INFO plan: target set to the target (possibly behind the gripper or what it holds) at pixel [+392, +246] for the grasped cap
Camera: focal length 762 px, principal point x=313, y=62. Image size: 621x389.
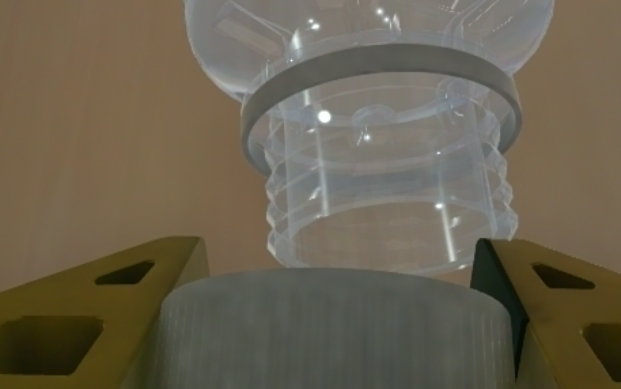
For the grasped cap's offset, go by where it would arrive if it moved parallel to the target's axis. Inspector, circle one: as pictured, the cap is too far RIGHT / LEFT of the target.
Left
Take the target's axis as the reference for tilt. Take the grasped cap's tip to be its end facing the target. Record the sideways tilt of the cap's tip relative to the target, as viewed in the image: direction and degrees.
Right, 5.2°
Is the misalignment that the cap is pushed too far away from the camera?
No
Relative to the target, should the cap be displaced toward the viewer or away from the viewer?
Away from the viewer
